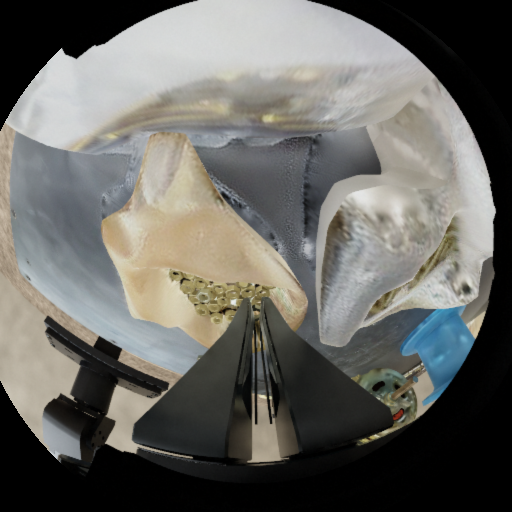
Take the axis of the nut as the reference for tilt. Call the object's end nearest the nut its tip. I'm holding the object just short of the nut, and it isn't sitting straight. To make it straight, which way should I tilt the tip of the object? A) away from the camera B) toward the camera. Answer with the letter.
B
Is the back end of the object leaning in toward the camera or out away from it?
toward
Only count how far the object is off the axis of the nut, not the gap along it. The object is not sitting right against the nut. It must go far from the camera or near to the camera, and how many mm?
Far from the camera, by 5.8 mm.
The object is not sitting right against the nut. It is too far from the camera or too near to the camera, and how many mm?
Too near to the camera, by 5.8 mm.
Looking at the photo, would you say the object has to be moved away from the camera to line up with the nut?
Yes
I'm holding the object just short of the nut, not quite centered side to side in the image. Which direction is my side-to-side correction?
Leftward.
